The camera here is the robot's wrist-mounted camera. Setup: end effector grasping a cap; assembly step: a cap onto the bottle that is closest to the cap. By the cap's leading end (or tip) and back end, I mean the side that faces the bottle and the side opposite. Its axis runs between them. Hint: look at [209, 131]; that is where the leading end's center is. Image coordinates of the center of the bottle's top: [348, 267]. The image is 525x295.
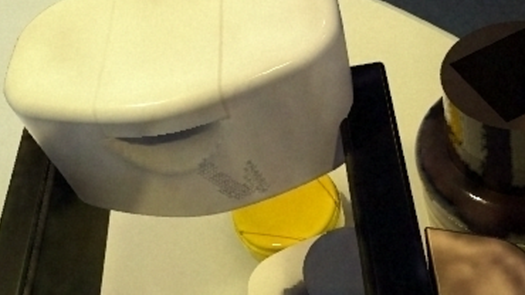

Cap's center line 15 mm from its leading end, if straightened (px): [178, 64]
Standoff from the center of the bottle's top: 45.9 mm
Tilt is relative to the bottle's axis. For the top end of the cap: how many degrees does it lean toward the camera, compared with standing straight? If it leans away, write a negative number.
+2°
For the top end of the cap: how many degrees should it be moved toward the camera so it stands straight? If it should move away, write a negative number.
-2°
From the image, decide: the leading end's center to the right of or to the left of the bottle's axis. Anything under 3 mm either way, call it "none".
Left
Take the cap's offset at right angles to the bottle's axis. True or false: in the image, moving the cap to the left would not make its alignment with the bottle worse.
False
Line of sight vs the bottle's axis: 30°
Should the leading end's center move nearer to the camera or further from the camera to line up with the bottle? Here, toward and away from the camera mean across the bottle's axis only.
Nearer
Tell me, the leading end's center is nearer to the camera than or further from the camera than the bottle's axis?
Further
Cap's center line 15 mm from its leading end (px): [180, 67]
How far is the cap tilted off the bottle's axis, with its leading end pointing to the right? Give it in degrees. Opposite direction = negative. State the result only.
-1
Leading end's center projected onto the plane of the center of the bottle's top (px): [277, 278]
